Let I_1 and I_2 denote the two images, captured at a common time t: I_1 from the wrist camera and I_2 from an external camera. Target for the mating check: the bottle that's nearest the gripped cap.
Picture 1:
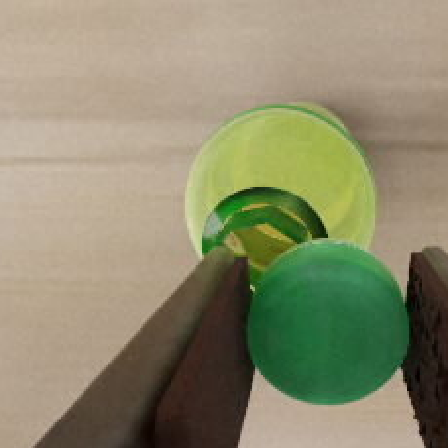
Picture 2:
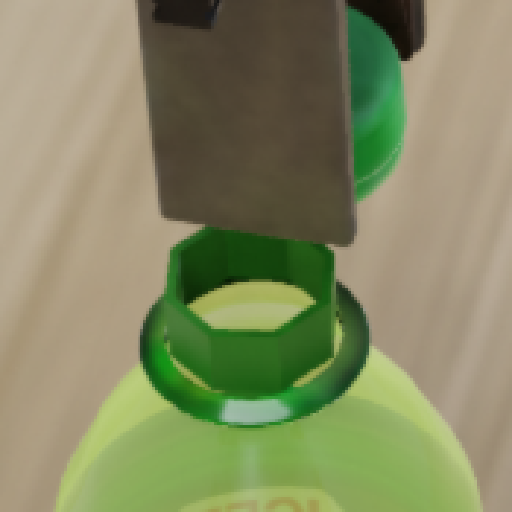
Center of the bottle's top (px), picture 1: (259, 270)
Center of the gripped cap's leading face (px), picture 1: (327, 307)
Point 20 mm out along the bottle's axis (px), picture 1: (245, 307)
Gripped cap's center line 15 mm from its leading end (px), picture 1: (327, 341)
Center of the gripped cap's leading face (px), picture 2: (299, 142)
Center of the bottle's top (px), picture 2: (249, 275)
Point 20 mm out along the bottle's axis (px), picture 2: (242, 176)
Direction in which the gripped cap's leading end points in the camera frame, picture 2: [-0.03, 0.70, 0.72]
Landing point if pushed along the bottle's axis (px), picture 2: (303, 202)
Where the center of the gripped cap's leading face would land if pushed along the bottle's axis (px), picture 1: (327, 285)
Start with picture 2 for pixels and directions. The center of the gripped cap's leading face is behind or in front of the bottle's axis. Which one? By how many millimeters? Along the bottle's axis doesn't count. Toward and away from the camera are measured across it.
Behind, 13.5 mm
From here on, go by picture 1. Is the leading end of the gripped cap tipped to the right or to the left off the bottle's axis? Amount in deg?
0°
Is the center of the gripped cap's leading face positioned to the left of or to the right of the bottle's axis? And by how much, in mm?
Right, 15.7 mm
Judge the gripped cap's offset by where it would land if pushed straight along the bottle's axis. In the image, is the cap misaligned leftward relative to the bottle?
No
